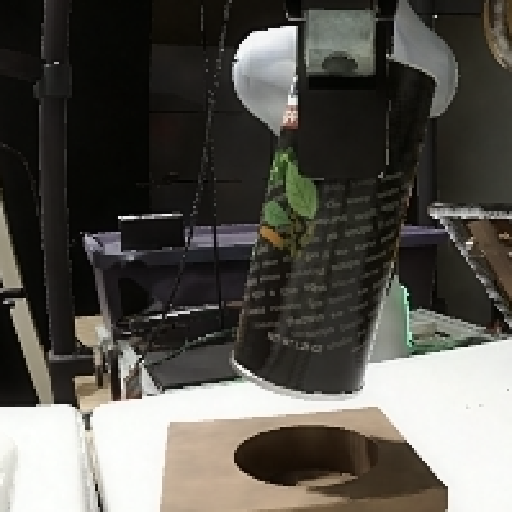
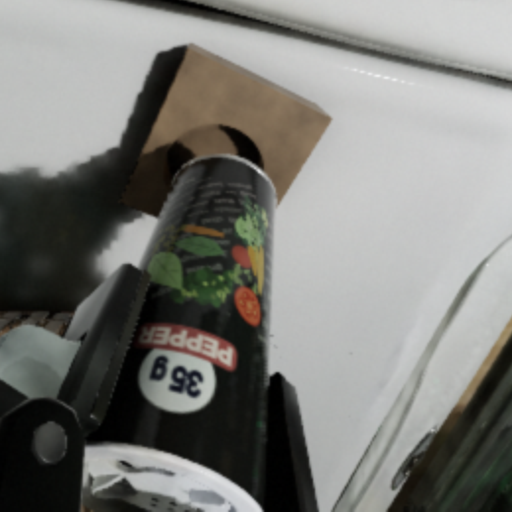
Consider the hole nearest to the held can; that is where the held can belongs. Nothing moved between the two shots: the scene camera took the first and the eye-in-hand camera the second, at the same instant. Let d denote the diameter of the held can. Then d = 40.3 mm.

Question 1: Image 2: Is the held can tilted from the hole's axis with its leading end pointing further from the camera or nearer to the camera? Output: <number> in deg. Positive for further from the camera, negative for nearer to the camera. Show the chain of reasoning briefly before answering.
Leading end at (222, 198)
50 mm back along its center line: (197, 309)
If it were straight, that would be at (228, 287)
The difference has a component of 25.1 px further from the camera
At about 2.99 px/mm, that's 25.1 / 2.99 = 8.4 mm
Its rear end leans asin(8.4 / 50) = 10° that way, so its leading end points nearer to the camera
Final answer: -10
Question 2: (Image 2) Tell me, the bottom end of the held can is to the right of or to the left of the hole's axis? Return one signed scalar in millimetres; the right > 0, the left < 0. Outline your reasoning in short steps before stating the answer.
Leading end at (222, 198), hole at (213, 172)
Gap along the axis ≈ 24.6 mm
Pushed straight in, it lands at (221, 172)
Its miss has a component of 7.7 px to the right
Scale that way ≈ 2.27 px/mm
Offset = 7.7 / 2.27 = 3.4 mm
Final answer: 3.4
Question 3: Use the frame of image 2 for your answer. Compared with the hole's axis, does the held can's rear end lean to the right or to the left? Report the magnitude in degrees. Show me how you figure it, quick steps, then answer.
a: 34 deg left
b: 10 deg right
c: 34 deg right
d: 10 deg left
Leading end at (222, 198)
50 mm back along its center line: (197, 309)
If it were straight, that would be at (228, 287)
The difference has a component of 32.0 px to the left
At about 3.75 px/mm, that's 32.0 / 3.75 = 8.5 mm
Its rear end leans asin(8.5 / 50) = 10° that way, so its leading end points to the right
Final answer: d
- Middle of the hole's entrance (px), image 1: (306, 452)
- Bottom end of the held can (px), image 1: (296, 374)
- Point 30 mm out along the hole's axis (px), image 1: (303, 359)
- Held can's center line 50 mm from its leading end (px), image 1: (334, 208)
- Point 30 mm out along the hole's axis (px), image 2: (214, 205)
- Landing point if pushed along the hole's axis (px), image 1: (299, 449)
